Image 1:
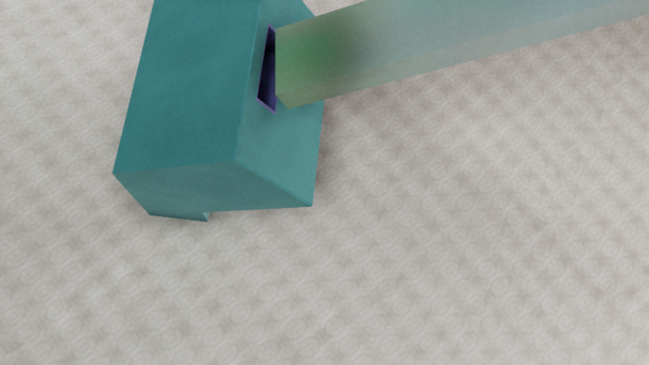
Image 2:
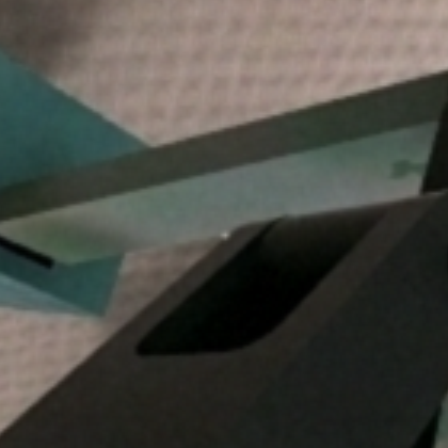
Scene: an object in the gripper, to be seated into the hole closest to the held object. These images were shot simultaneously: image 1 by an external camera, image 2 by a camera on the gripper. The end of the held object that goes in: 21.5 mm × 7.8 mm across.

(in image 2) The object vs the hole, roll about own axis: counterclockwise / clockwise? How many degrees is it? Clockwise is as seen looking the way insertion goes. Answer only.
1 deg clockwise
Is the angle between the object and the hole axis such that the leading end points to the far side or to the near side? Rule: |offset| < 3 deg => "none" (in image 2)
Far side
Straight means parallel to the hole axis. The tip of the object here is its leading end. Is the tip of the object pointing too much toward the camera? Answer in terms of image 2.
No
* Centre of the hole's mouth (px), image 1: (271, 68)
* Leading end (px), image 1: (281, 68)
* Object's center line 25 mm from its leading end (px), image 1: (368, 43)
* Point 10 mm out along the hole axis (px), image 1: (302, 62)
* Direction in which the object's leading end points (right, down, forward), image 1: [-0.93, 0.19, 0.32]
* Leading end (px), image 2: (30, 227)
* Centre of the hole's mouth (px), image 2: (20, 231)
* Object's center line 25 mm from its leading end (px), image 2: (108, 210)
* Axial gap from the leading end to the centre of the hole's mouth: 3 mm
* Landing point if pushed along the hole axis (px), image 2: (22, 227)
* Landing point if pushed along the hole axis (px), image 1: (273, 70)
